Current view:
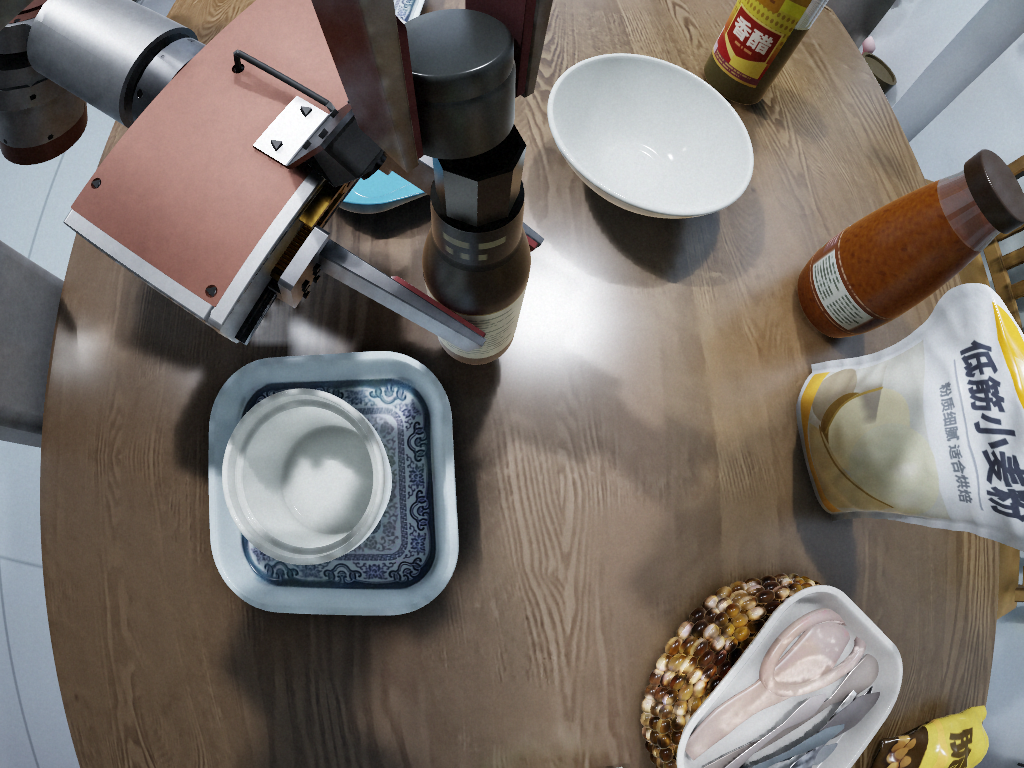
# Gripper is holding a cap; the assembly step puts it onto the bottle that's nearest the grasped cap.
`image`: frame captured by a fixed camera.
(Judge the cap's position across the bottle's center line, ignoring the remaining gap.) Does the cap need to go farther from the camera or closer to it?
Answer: Closer to the camera, by 6 mm.
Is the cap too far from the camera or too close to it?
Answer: Too far from the camera, by 6 mm.
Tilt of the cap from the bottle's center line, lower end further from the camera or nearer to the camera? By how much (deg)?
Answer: Nearer, 2.9 degrees
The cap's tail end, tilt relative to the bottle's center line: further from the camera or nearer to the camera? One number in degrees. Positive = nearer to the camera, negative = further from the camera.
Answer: -2.9
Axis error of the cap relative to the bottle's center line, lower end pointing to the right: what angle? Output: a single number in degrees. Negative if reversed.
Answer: 3.5
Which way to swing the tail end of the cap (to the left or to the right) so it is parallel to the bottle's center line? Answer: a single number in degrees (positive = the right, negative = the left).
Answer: 3.5
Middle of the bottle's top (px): [478, 144]
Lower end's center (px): [456, 117]
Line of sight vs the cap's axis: 45.9 degrees
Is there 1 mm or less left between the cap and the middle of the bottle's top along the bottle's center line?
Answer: No
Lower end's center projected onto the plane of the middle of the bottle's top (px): [456, 129]
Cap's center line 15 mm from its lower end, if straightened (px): [455, 77]
